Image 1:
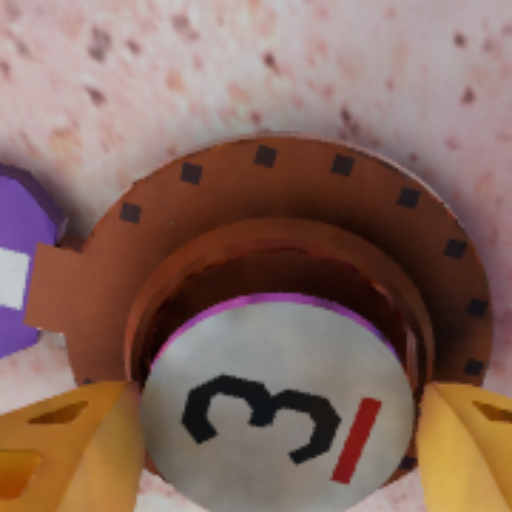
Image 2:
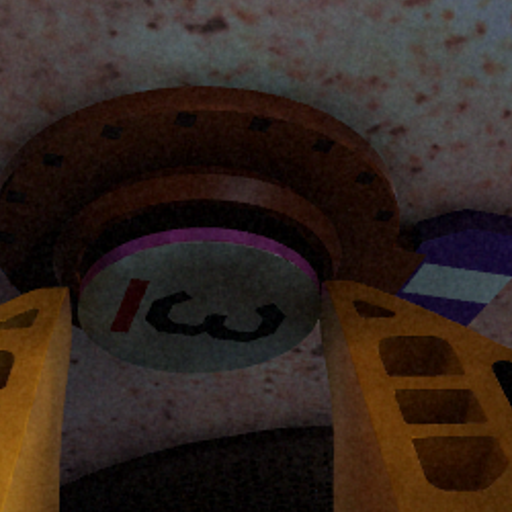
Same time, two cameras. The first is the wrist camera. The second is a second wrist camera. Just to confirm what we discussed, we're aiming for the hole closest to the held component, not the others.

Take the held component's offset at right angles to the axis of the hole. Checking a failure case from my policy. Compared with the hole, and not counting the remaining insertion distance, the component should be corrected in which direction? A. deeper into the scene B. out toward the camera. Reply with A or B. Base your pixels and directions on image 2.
A
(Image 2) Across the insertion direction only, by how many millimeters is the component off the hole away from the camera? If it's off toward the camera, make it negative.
-2.8 mm
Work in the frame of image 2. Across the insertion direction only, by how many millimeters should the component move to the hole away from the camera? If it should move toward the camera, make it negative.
+2.8 mm
